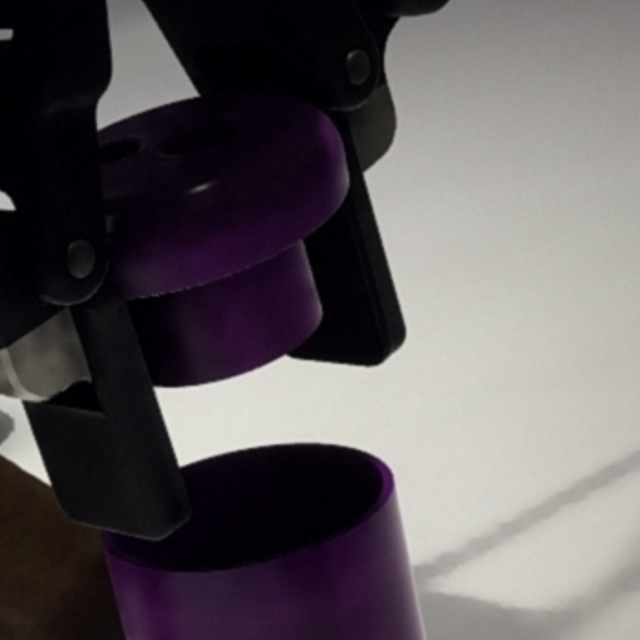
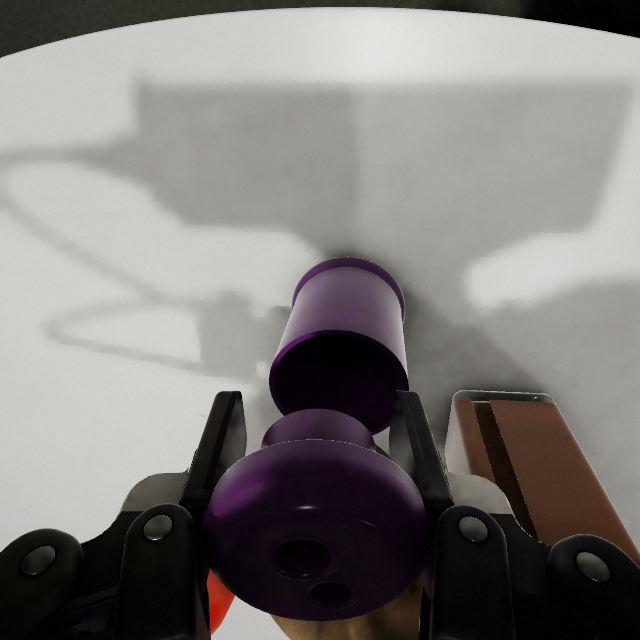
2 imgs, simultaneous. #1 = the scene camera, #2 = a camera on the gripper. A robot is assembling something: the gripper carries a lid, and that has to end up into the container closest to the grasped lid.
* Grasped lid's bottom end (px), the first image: (220, 337)
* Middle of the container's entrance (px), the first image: (244, 504)
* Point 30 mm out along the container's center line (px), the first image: (201, 312)
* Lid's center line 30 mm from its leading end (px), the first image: (162, 144)
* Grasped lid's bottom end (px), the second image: (318, 452)
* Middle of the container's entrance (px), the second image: (337, 389)
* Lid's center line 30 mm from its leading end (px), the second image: (315, 574)
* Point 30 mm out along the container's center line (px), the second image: (327, 468)
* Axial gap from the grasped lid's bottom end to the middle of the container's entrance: 25.0 mm
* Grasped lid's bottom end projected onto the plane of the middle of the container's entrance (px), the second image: (328, 389)
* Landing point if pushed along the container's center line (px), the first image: (256, 495)
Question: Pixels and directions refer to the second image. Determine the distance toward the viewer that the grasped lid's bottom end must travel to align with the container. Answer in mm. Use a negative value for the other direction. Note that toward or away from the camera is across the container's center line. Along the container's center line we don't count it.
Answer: 0.5
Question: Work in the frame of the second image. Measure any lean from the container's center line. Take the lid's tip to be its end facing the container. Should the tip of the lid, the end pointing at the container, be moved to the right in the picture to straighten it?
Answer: Yes
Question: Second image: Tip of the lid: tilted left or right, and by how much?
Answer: Left by 6°
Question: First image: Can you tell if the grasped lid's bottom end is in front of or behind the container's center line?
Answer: Behind
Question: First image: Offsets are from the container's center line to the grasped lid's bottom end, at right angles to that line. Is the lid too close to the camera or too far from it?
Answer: Too far
